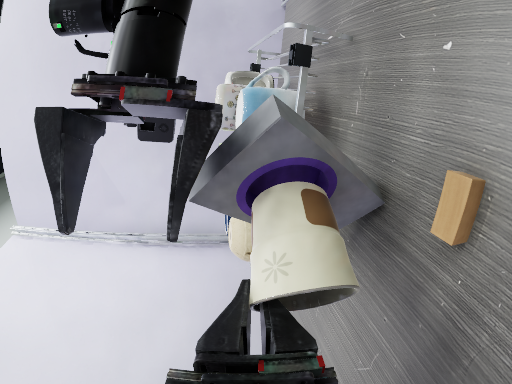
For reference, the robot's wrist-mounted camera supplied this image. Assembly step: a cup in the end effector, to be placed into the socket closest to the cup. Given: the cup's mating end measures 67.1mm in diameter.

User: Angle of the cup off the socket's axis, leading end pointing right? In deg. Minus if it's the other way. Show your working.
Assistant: Leading end at (290, 203)
50 mm back along its center line: (298, 259)
If it were straight, that would be at (303, 258)
The difference has a component of 4.7 px left
At about 1.34 px/mm, that's 4.7 / 1.34 = 3.5 mm
Its rear end leans asin(3.5 / 50) = 4° that way, so its leading end points right
So: +4
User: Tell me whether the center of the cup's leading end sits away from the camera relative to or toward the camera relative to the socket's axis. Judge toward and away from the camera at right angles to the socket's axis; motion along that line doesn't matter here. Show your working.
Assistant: Leading end at (290, 203), socket at (287, 194)
Gap along the axis ≈ 5.9 mm
Pushed straight in, it lands at (288, 198)
Its miss has a component of 4.2 px away from the camera
Scale that way ≈ 0.67 px/mm
Offset = 4.2 / 0.67 = 6.3 mm
So: Away
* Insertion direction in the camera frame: [-0.13, -0.79, 0.60]
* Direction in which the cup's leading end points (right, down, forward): [-0.06, -0.80, 0.60]
